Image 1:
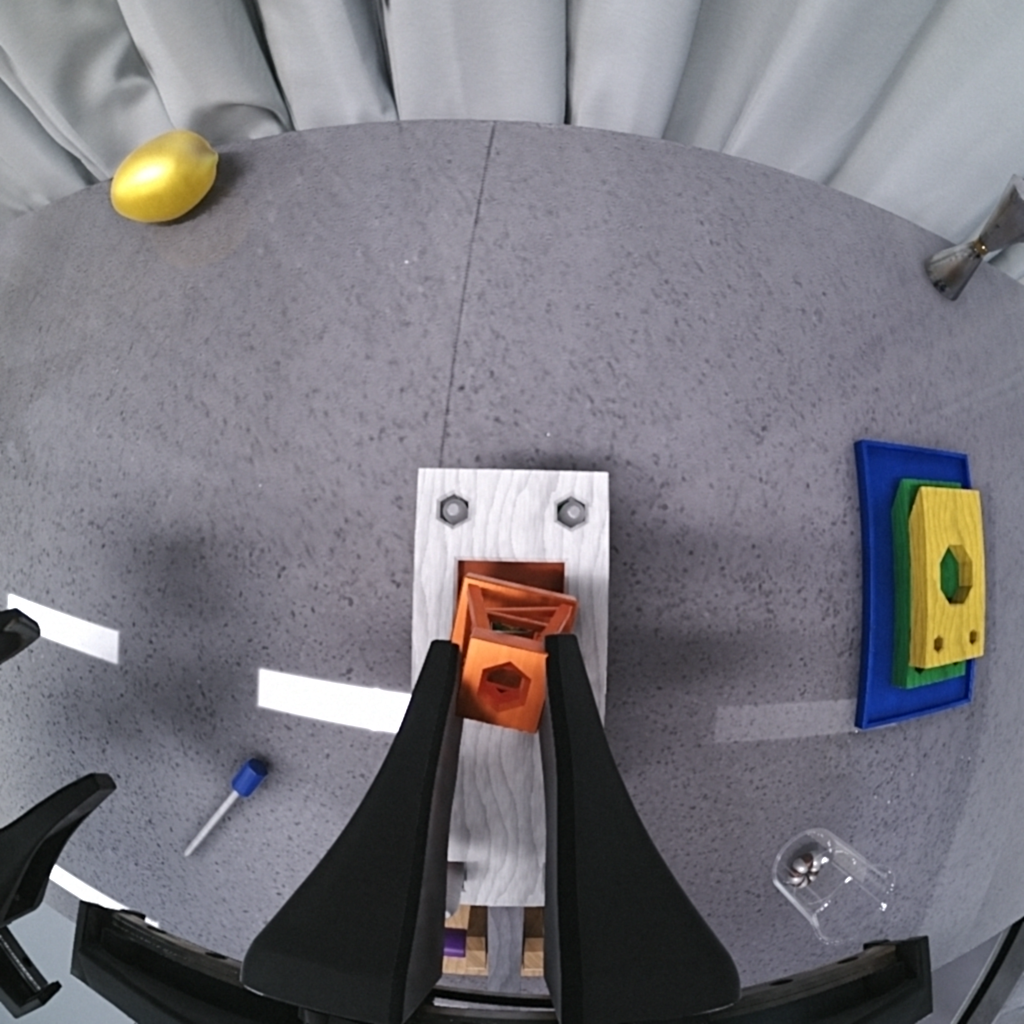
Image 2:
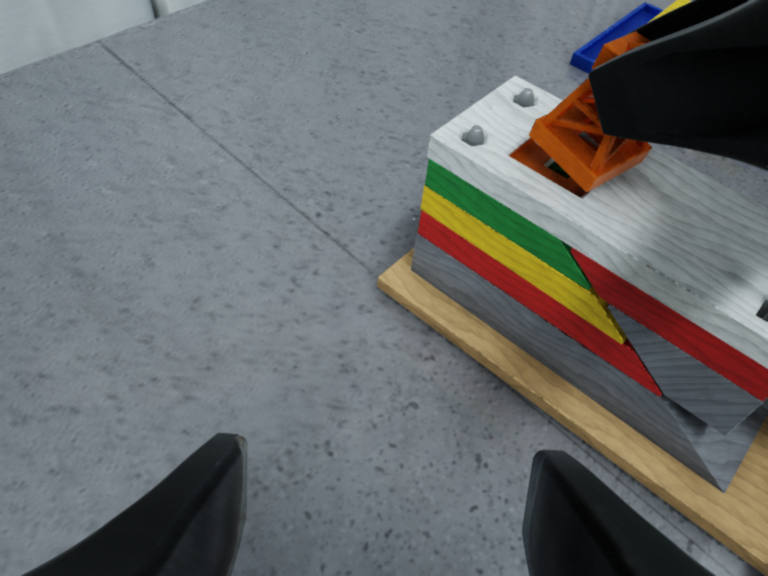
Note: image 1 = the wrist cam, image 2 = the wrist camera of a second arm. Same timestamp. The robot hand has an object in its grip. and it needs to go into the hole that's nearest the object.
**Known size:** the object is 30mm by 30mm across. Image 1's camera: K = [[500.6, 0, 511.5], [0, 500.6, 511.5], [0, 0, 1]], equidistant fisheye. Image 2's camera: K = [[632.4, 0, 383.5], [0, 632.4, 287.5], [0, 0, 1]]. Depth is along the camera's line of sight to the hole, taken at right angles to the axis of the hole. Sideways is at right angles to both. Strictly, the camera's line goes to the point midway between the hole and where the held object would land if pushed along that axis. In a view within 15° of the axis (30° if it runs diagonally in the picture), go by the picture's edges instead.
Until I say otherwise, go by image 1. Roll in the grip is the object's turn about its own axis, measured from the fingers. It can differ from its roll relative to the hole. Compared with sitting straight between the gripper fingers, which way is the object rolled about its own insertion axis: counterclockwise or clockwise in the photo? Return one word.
clockwise
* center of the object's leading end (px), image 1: x=509, y=637
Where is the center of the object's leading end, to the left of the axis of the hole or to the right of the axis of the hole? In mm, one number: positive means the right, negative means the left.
-0.3
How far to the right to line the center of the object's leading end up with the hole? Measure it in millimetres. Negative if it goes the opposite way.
+0.3
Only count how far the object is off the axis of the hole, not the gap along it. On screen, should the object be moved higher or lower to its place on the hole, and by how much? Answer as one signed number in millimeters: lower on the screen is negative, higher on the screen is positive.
+5.7 mm
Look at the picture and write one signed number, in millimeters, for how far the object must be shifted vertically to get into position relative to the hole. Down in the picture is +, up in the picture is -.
-5.7 mm
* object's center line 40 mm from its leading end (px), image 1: x=504, y=685
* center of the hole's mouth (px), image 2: x=566, y=154
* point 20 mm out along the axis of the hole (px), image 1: x=510, y=620
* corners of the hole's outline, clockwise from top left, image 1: x=455, y=557, x=567, y=560, x=565, y=671, x=452, y=668
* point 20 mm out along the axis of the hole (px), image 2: x=583, y=108
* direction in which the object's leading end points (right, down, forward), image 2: [-0.16, 0.53, 0.84]
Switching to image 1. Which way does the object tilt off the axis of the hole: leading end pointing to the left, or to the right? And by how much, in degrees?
right, 1°
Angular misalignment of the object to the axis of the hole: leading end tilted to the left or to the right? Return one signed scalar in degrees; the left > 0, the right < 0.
-1
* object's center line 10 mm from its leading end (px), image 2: x=597, y=128
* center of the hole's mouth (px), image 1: x=510, y=615
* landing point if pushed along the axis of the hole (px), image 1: x=509, y=635
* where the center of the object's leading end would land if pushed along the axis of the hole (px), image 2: x=579, y=162
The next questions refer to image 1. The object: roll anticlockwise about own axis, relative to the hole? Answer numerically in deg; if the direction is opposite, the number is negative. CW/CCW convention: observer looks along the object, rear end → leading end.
-12
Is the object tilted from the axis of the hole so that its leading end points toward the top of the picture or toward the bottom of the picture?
up
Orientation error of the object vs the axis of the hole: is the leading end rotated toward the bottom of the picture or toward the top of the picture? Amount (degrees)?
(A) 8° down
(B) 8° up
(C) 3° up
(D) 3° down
B
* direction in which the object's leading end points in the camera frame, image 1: [0.02, 0.01, 1.00]
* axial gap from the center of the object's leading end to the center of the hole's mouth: 5.7 mm
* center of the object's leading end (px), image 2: x=584, y=149
